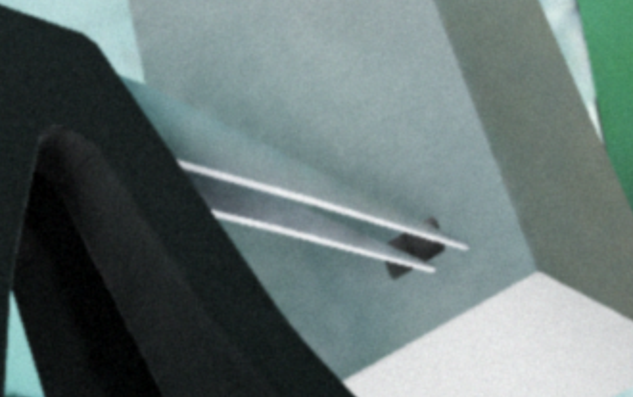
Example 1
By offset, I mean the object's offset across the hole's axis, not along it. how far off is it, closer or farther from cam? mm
closer, 7 mm

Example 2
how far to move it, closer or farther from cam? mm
farther, 7 mm

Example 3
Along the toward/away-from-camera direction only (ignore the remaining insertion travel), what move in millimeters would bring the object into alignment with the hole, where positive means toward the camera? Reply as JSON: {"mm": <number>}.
{"mm": -7}

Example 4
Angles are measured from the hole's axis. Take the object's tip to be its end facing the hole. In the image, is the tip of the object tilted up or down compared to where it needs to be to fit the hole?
up

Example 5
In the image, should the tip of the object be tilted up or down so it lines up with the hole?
down

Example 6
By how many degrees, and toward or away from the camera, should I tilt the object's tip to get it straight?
9 degrees, away from the camera.

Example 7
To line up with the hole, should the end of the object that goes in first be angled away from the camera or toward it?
away
